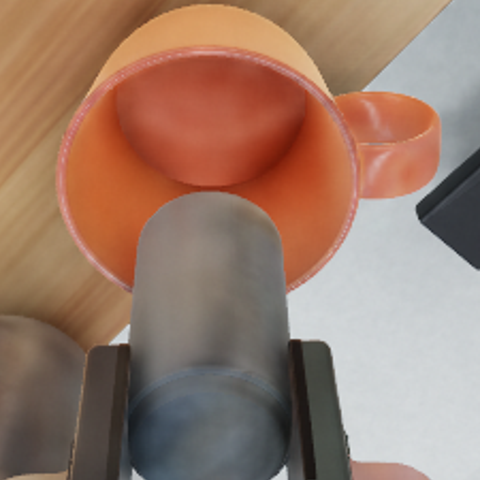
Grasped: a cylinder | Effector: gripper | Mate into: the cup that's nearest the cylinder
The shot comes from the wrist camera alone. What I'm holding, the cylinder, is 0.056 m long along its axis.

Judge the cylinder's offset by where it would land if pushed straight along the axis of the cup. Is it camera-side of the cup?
No.
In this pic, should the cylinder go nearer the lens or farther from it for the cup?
Nearer
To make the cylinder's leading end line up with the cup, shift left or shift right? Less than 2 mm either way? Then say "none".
none
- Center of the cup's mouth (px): [209, 189]
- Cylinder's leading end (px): [210, 251]
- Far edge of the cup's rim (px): [207, 306]
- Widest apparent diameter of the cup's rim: 284 px
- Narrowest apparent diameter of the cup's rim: 248 px
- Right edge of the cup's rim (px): [351, 191]
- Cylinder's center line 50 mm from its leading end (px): [209, 428]
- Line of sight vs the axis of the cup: 29 deg
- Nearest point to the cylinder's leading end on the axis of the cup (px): [209, 196]
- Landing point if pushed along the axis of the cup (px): [210, 244]
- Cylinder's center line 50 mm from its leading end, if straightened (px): [207, 423]
